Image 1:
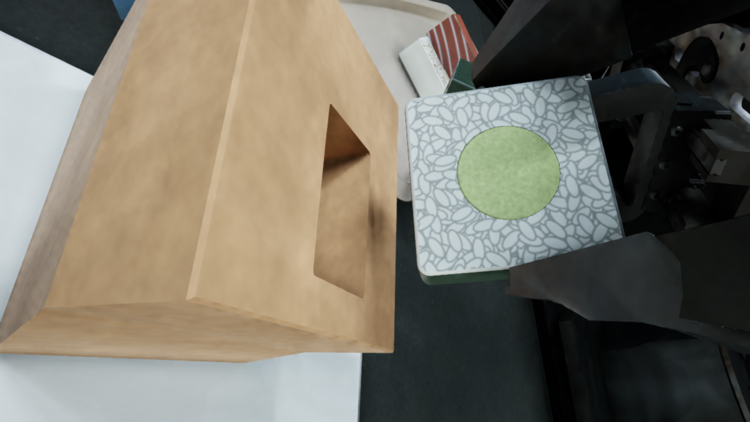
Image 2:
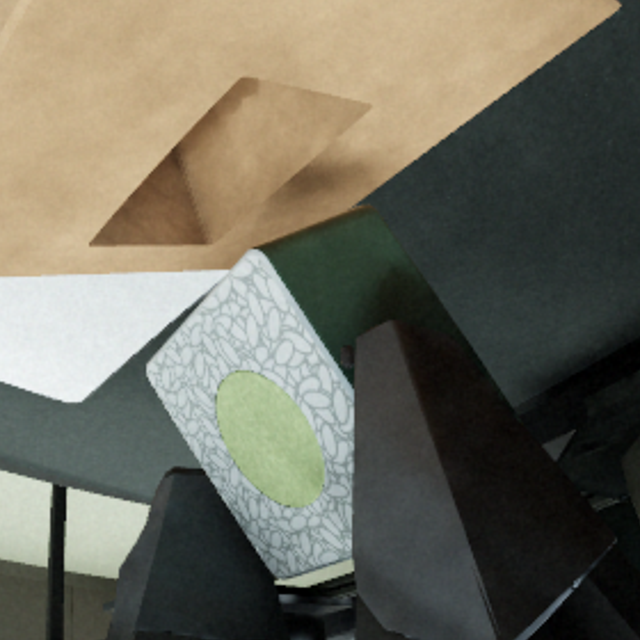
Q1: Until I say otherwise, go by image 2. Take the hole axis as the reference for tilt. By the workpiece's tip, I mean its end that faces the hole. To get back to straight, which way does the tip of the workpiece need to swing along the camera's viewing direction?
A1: Away from the camera

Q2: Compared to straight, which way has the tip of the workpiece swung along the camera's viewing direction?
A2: Toward the camera

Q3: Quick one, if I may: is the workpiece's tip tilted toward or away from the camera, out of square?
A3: Toward

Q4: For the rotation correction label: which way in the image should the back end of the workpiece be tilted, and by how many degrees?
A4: Left, 13°

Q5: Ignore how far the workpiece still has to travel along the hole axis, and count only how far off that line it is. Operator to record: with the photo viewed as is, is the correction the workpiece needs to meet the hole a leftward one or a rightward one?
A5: Rightward

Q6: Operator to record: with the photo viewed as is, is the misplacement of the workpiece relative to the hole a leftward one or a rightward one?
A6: Leftward

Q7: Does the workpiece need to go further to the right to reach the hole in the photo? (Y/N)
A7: Y
